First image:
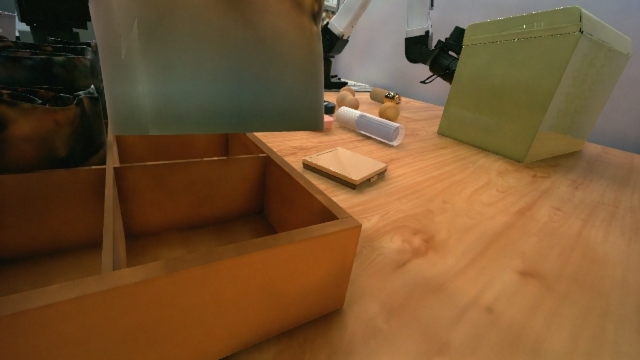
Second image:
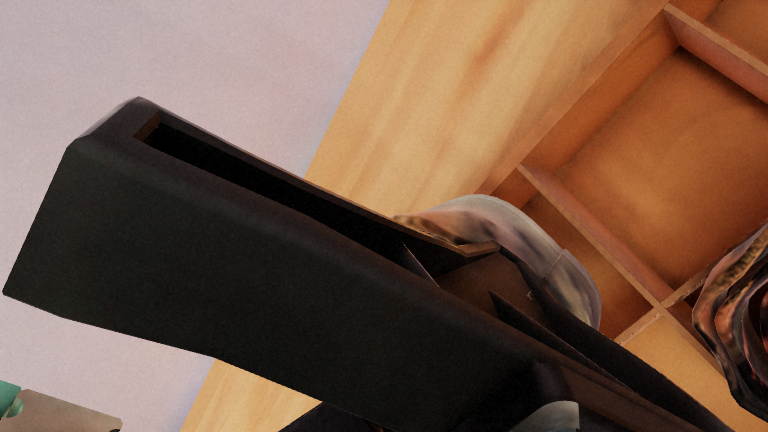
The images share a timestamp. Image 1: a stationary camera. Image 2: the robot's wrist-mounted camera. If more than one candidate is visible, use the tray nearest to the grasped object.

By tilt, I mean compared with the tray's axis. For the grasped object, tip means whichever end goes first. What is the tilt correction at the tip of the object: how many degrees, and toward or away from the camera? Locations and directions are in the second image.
8° toward the camera
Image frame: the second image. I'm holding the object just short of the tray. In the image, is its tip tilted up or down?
Up
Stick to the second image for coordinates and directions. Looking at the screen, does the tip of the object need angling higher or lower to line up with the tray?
Lower
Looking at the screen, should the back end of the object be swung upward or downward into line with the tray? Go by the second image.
upward
